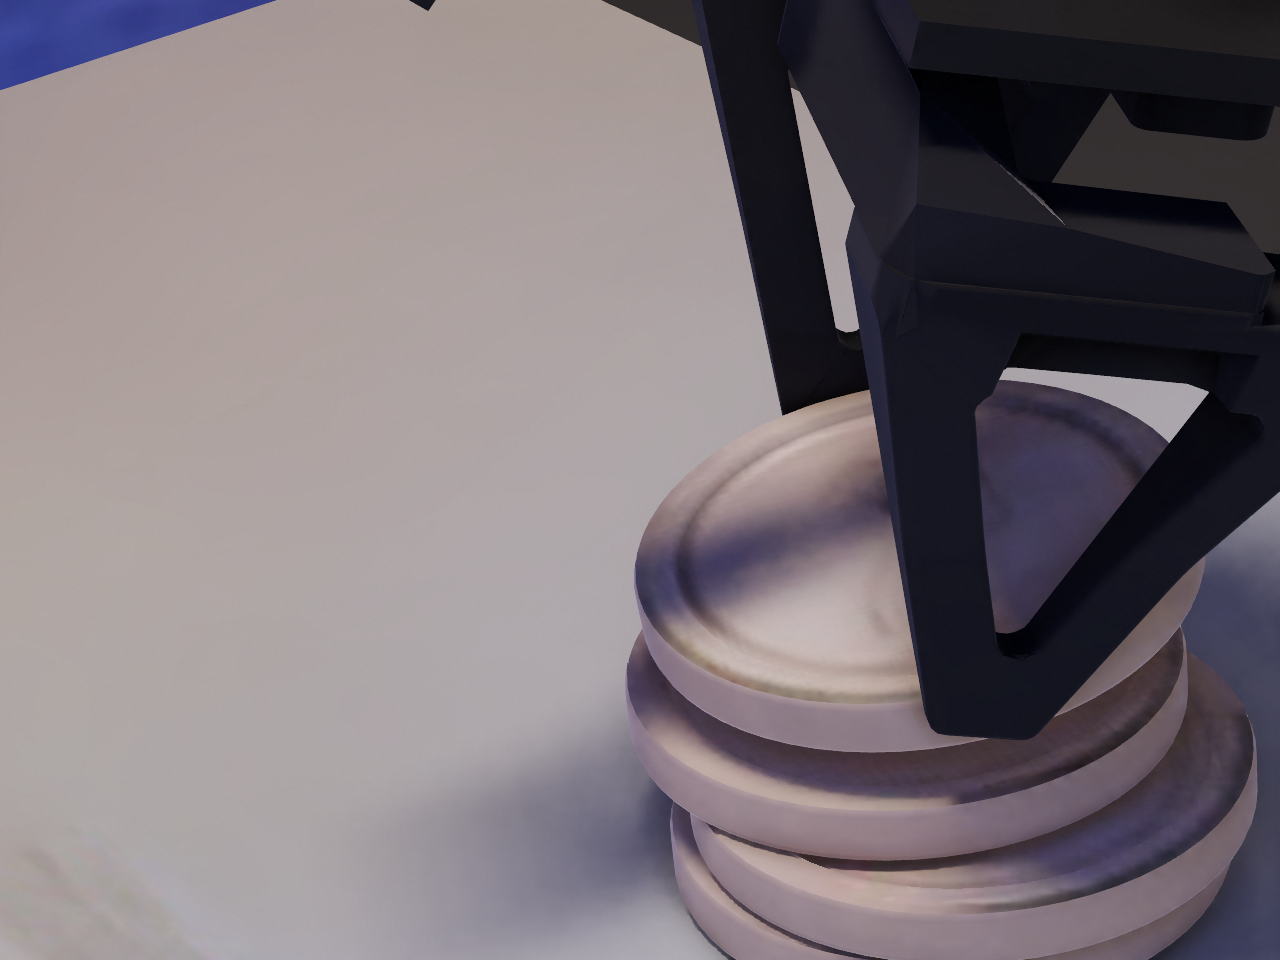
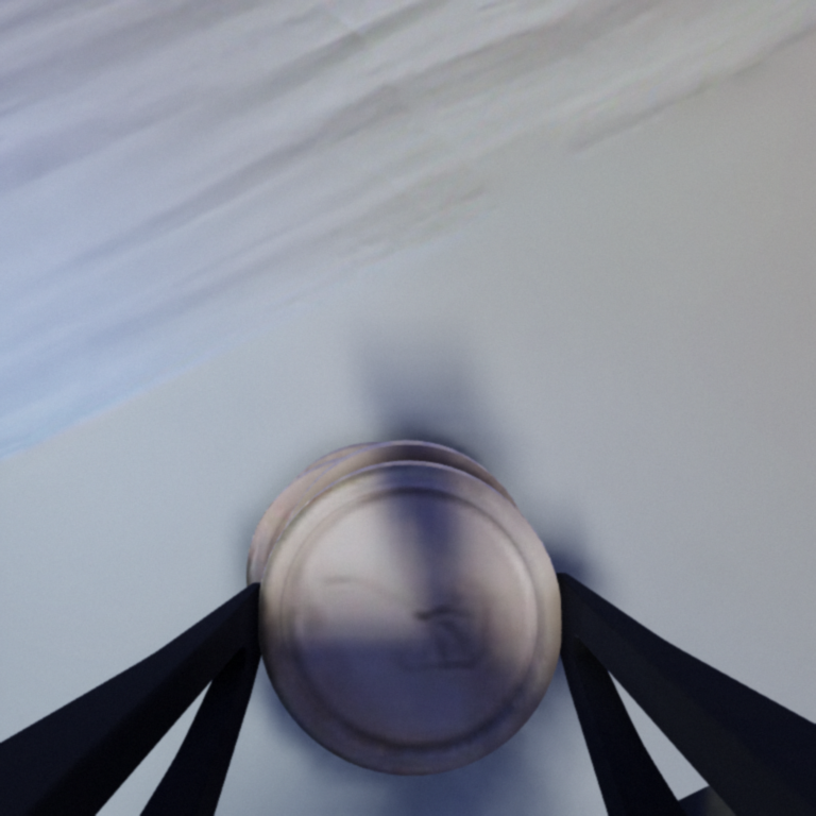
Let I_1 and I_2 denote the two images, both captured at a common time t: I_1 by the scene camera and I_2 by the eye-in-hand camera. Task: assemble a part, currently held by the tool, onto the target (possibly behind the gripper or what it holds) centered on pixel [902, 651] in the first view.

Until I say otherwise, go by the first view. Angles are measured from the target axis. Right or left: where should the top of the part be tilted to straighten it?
right
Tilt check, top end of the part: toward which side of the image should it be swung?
Right
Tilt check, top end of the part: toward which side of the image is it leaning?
Left
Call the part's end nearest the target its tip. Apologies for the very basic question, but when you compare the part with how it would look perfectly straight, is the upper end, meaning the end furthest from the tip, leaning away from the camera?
No
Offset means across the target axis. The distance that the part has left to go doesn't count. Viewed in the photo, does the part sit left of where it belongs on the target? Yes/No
No
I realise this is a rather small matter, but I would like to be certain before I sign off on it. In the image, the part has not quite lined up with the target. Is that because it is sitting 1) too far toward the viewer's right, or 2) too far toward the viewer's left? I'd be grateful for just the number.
1
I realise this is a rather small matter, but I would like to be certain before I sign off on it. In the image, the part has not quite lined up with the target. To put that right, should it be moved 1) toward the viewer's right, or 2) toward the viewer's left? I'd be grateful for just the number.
2
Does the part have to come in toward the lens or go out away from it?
in
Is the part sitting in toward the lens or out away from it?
out
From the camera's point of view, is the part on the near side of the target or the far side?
The far side.
